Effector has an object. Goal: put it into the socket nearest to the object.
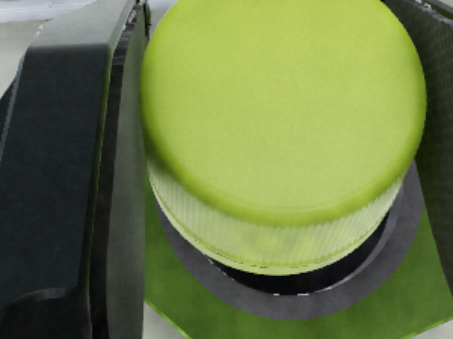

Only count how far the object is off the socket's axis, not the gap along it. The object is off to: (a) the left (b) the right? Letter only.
a
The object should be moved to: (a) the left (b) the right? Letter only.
b
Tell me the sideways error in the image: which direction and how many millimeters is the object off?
Left, 2.5 mm
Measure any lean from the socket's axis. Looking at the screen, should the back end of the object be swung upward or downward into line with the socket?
downward
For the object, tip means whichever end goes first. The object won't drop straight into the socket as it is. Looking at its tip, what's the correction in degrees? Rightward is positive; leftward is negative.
+3°
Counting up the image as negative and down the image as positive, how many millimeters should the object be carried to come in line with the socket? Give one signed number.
+0.7 mm
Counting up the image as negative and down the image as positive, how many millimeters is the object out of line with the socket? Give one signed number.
-0.7 mm
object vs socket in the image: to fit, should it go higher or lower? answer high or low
low
